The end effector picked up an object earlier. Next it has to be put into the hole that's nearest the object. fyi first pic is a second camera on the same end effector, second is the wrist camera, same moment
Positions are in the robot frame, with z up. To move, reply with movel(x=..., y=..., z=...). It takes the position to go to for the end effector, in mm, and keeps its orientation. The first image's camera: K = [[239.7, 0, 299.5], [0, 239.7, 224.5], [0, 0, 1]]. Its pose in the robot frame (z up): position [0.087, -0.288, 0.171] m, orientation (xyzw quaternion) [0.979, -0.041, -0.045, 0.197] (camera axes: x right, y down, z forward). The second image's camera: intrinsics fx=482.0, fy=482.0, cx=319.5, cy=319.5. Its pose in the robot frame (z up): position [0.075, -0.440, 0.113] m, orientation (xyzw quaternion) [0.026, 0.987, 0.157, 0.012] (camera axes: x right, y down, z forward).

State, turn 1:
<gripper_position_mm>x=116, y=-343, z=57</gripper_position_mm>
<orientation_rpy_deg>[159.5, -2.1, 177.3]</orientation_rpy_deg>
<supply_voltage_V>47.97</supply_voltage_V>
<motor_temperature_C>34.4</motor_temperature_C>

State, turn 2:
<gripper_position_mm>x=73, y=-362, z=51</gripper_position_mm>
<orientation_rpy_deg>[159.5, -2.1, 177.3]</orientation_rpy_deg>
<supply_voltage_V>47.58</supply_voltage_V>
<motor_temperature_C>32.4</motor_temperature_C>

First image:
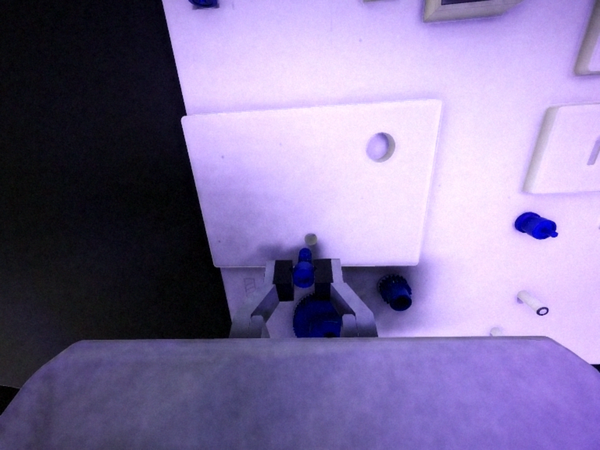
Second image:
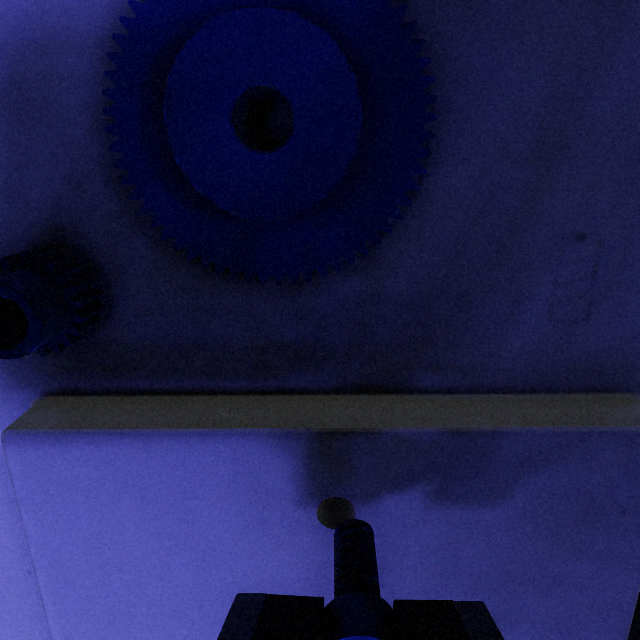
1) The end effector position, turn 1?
x=116, y=-343, z=57
